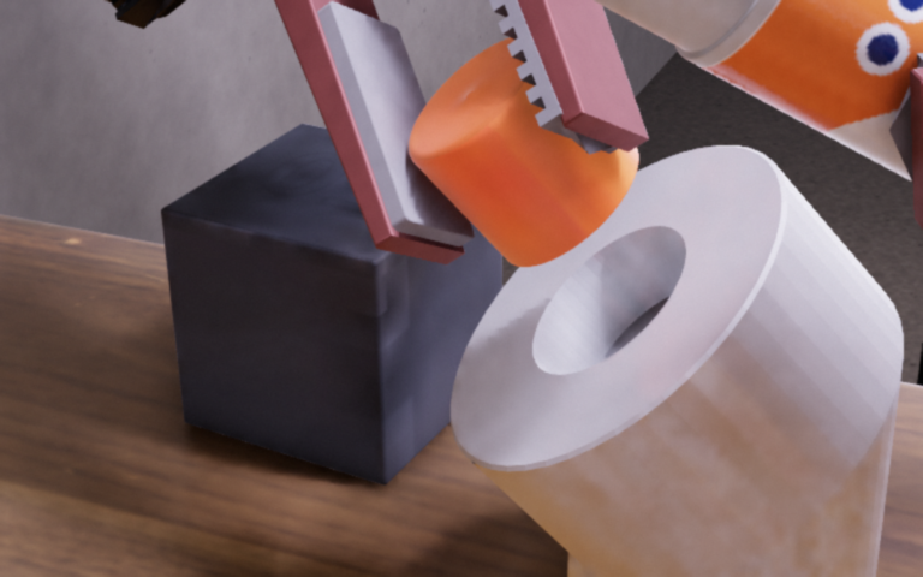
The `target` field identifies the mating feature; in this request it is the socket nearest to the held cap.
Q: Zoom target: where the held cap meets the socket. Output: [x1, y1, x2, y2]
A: [410, 70, 820, 480]
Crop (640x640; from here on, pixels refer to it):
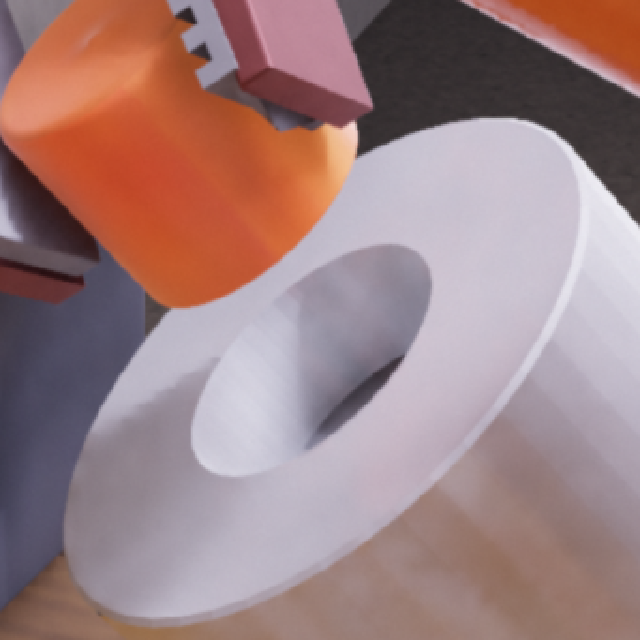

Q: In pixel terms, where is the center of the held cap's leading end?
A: (250, 206)

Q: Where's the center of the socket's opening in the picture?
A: (308, 357)

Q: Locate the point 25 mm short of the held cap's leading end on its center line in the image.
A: (92, 38)

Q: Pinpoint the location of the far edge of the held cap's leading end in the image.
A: (211, 167)

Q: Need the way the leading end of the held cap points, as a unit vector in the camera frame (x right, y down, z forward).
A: [0.65, 0.64, 0.42]

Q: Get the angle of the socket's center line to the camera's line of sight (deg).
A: 63 deg

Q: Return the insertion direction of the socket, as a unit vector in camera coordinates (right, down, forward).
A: [0.65, 0.64, 0.40]

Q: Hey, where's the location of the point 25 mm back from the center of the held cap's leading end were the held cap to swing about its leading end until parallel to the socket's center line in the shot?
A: (91, 36)

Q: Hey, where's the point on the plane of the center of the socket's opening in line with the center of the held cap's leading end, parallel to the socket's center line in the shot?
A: (353, 315)

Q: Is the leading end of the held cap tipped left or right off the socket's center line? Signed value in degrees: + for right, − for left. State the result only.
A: 0

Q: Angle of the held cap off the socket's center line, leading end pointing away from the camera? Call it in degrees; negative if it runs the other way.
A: 1
